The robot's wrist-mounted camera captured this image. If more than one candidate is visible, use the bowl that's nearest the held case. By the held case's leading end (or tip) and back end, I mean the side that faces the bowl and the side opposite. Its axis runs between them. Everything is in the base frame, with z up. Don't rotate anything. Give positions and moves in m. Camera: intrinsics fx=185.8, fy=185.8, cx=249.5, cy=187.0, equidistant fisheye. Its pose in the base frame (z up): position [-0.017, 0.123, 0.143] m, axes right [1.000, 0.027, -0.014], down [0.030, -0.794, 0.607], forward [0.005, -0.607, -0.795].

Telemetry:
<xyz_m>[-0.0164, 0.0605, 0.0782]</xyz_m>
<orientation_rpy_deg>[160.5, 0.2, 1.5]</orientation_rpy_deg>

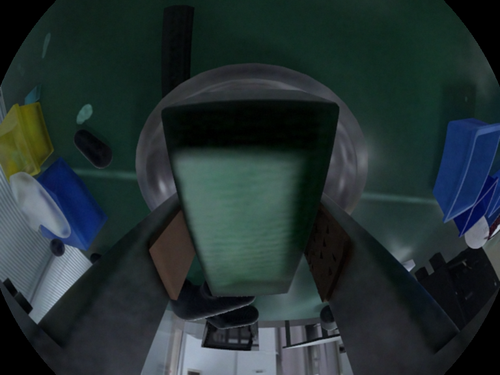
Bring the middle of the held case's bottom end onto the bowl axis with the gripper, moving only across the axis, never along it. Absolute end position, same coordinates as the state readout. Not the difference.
[-0.0152, 0.0278, 0.0782]
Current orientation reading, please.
[160.5, 0.2, 1.5]
